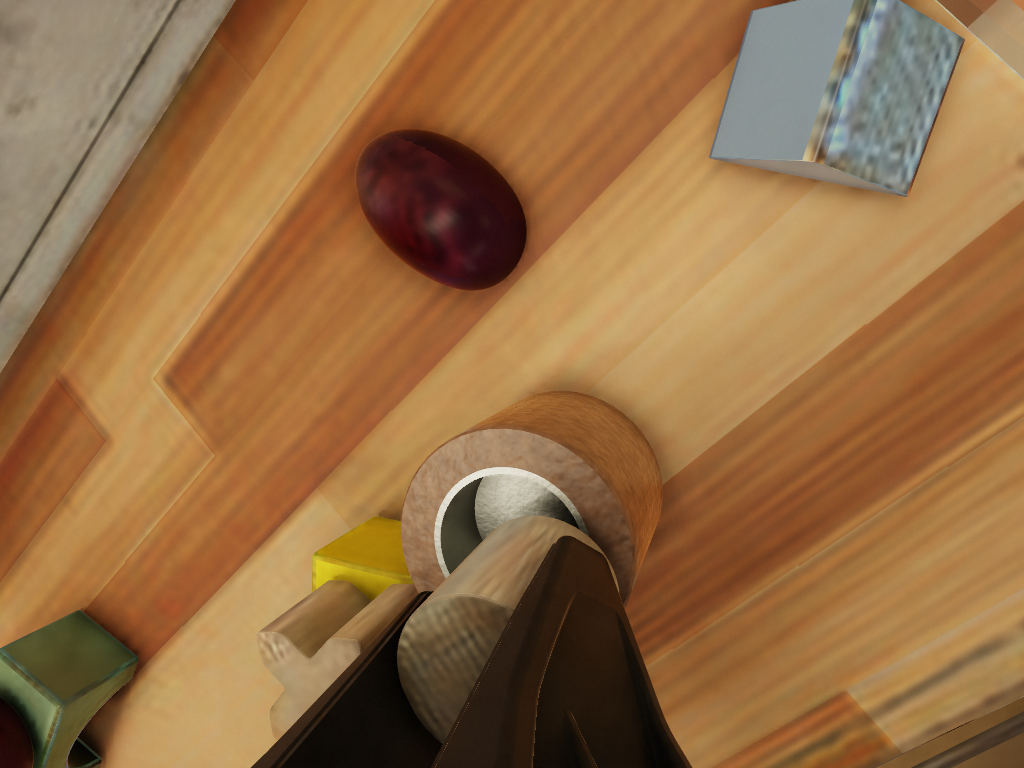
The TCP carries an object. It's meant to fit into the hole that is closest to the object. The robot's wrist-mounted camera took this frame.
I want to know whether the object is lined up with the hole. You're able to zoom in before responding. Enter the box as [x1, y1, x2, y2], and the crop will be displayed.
[350, 388, 730, 768]
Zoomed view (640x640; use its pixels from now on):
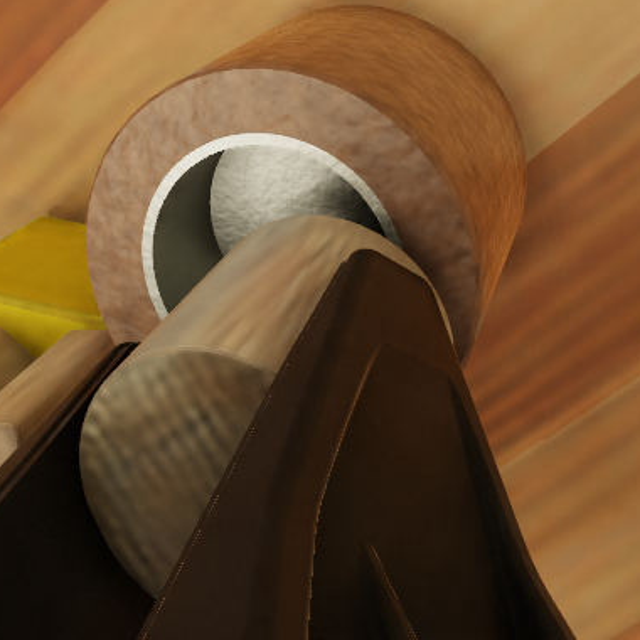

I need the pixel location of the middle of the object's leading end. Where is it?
(329, 333)

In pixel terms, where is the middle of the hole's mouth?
(269, 269)

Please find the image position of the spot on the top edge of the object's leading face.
(327, 214)

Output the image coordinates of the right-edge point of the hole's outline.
(395, 287)

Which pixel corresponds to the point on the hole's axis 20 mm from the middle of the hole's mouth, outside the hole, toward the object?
(201, 347)

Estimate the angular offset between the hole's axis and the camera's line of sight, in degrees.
30 deg

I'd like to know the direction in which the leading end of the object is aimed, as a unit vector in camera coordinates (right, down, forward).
[0.36, -0.20, 0.91]

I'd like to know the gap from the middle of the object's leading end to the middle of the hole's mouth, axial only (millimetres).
3.2 mm

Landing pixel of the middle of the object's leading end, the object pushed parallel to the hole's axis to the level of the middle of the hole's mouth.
(337, 321)

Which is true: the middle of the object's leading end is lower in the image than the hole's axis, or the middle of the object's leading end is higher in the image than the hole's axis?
lower

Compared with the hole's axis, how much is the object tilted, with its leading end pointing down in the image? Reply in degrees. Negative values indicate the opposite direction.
-3

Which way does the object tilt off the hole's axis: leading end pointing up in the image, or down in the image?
up

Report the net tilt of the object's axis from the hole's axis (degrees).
4 deg
